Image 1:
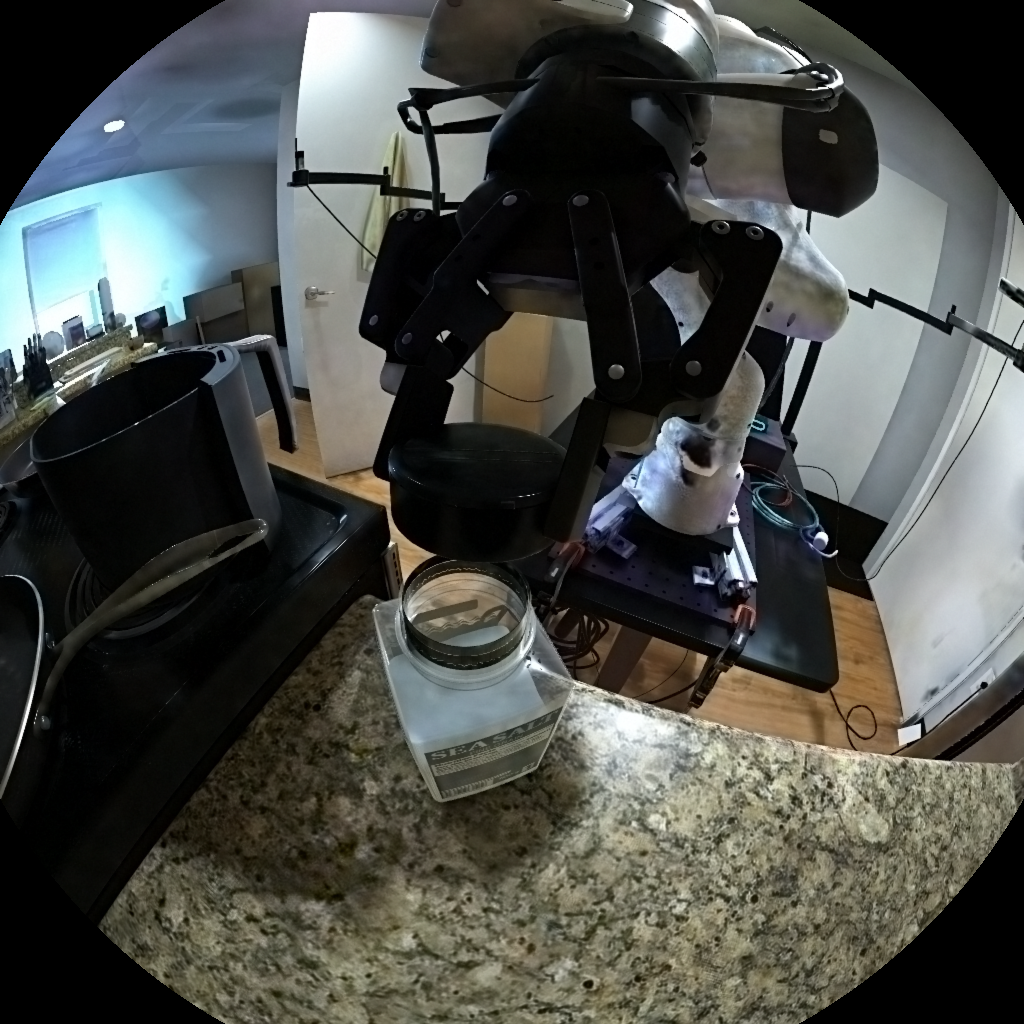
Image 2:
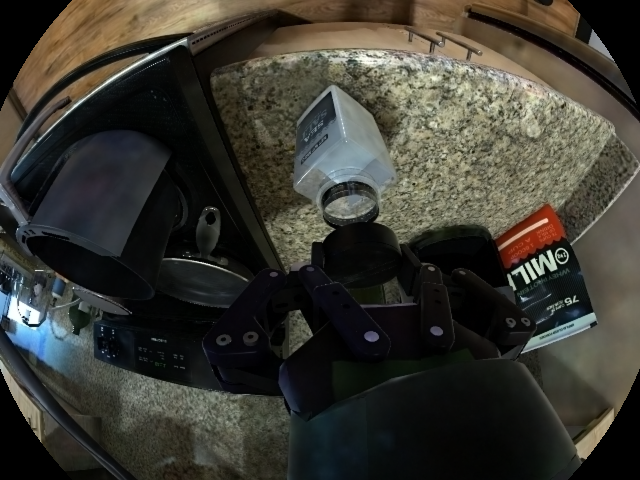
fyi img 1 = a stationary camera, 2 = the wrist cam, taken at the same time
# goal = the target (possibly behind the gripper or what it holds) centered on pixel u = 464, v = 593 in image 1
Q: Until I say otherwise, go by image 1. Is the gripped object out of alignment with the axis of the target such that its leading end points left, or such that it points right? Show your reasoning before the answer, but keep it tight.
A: Leading end at [479, 508]
10 mm back along its center line: [481, 480]
If it were straight, that would be at [480, 482]
The difference has a component of 1.2 px right
At about 3.34 px/mm, that's 1.2 / 3.34 = 0.4 mm
Its tail end leans asin(0.4 / 10) = 2° that way, so its leading end points left
Answer: Left
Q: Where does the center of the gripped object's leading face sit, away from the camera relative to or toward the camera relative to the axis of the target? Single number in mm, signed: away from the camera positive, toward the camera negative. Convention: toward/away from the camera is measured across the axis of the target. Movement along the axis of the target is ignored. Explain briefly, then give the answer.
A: Image 1: leading end at [479, 508], target at [464, 593]
Image 2: leading end at [359, 248], target at [351, 214]
Let g be the gap along the axis, d the offset away from image 1's camera, and s the offset to the right in image 1
s ≈ 4.6 mm
In image 1 it looks 26.3 mm out along the axis: 0.64 g + 0.76 d - 0.02 s = 26.3
In image 2 it looks 24.0 mm out along the axis: 0.79 g - 0.58 d - 0.21 s = 24.0
Solving: g = 35.3 mm, d = 5.0 mm
Answer: 5.0
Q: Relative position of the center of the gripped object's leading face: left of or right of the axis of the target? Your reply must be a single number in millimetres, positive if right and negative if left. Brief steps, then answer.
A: Leading end at [479, 508], target at [464, 593]
Gap along the axis ≈ 35.2 mm
Pushed straight on, it lands at [477, 583]
Its miss has a component of 12.5 px right
Scale that way ≈ 2.73 px/mm
Offset = 12.5 / 2.73 = 4.6 mm
Answer: 4.6
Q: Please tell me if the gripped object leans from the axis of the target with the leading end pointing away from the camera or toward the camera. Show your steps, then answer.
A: Leading end at [479, 508]
10 mm back along its center line: [481, 480]
If it were straight, that would be at [480, 482]
The difference has a component of 2.1 px away from the camera
At about 1.86 px/mm, that's 2.1 / 1.86 = 1.1 mm
Its tail end leans asin(1.1 / 10) = 6° that way, so its leading end points toward the camera
Answer: Toward
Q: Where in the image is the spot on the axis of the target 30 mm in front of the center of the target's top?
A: [464, 531]
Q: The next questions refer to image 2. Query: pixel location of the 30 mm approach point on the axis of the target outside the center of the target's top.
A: [355, 246]
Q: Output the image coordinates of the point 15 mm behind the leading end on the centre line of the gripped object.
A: [362, 265]
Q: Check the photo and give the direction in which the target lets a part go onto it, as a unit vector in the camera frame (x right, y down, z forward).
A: [-0.04, -0.84, 0.54]
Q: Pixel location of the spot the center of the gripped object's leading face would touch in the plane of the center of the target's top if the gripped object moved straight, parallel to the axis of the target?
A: [354, 209]
